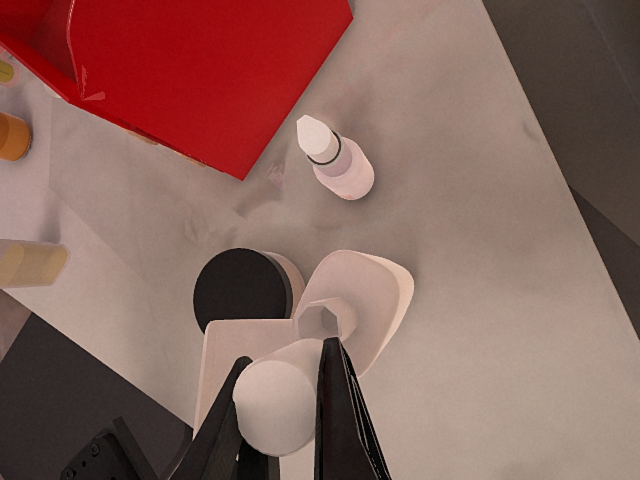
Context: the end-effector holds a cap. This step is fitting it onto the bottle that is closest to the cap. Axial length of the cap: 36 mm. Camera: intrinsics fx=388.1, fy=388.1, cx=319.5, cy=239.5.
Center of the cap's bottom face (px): [311, 376]
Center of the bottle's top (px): [317, 326]
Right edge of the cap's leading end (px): [348, 379]
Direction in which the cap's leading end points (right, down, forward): [0.24, 0.13, 0.96]
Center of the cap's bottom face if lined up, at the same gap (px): [300, 334]
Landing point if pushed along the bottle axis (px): [327, 363]
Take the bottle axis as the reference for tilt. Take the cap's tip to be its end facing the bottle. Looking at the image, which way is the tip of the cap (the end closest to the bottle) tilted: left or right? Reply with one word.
left
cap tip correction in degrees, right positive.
3
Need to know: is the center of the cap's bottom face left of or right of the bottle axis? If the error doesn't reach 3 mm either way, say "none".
Right
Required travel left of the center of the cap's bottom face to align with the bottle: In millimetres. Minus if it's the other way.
4
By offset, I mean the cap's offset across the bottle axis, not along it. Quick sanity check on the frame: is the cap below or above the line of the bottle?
Below
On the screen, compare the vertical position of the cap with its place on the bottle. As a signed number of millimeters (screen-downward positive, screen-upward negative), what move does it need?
-14 mm
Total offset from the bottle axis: 15 mm
